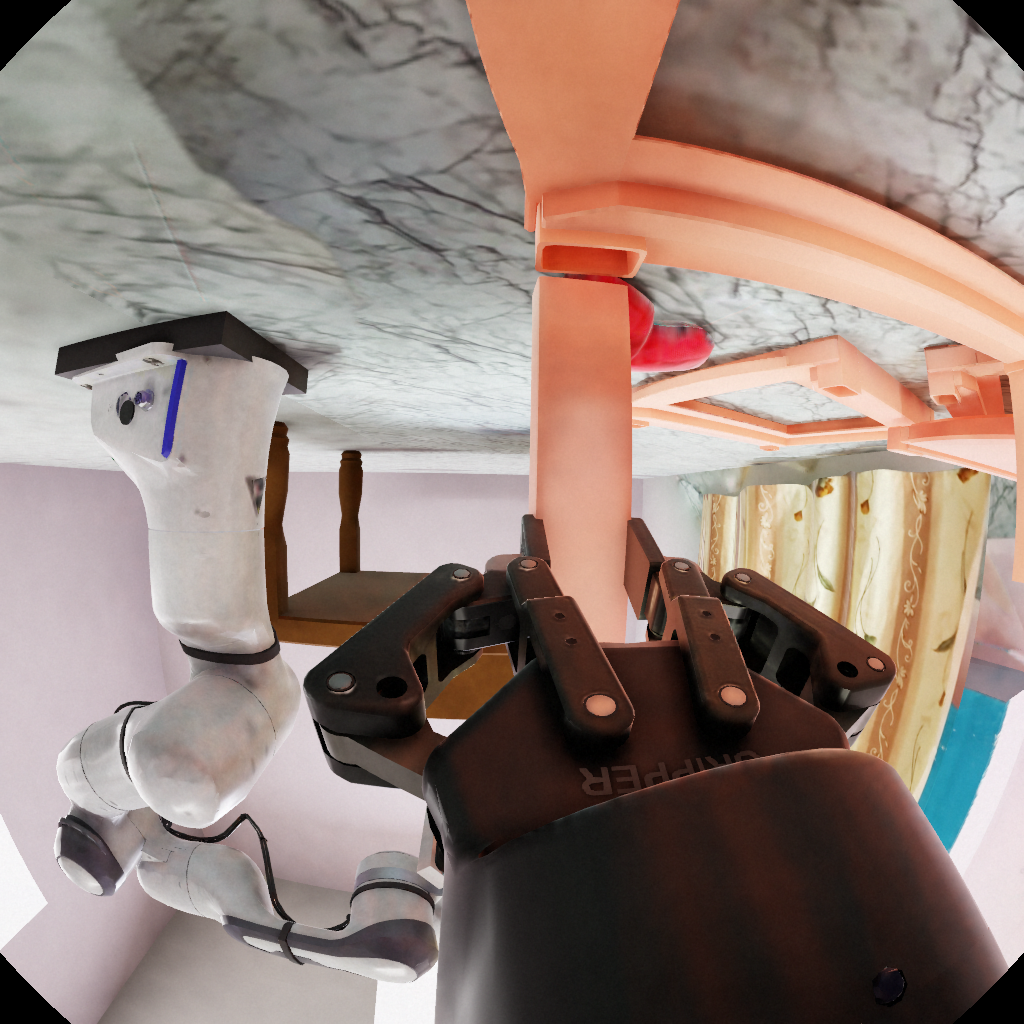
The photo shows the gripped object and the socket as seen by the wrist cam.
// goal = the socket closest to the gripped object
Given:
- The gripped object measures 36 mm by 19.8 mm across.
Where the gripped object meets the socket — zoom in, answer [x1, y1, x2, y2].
[350, 180, 880, 710]
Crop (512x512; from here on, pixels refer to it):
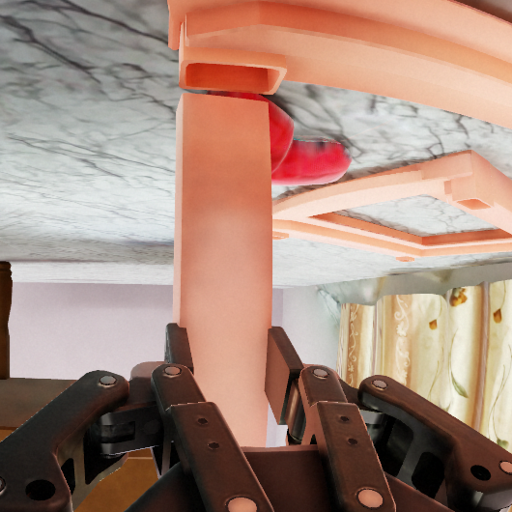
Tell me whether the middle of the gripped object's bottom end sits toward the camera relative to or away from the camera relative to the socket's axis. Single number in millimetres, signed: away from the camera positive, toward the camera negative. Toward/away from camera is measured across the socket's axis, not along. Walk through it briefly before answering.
Leading end at (221, 107), socket at (231, 77)
Gap along the axis ≈ 6.7 mm
Pushed straight in, it lands at (220, 93)
Its miss has a component of 16.0 px away from the camera
Scale that way ≈ 1.13 px/mm
Offset = 16.0 / 1.13 = 14.2 mm
=> 14.2
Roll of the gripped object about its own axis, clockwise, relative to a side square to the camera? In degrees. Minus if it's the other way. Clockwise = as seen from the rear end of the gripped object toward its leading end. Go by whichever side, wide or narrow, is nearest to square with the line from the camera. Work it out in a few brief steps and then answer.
Across its leading end, its midline runs from (178, 103) to (262, 112)
Square to the camera, that would run from (178, 107) to (264, 107)
So it's rolled about 13° clockwise
=> 13
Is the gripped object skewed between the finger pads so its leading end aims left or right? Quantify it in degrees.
1° left
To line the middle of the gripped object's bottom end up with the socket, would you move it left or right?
right
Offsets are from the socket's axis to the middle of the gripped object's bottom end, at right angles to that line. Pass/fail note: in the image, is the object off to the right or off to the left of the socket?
Off to the left
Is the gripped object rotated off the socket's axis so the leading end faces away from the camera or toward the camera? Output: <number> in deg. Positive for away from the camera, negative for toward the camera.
1
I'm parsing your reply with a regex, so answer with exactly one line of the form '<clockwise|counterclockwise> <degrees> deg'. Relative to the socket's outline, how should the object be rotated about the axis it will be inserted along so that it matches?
counterclockwise 5 deg
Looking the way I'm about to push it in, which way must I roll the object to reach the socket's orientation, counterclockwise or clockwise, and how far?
Counterclockwise, 5°.
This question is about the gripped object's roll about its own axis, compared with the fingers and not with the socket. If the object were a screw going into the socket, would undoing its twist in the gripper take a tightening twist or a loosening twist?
It would take a loosening twist of 3 degrees.
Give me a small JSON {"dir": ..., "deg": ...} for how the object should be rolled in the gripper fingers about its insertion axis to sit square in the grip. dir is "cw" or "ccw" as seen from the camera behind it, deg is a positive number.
{"dir": "ccw", "deg": 3}
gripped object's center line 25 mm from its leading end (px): (222, 161)
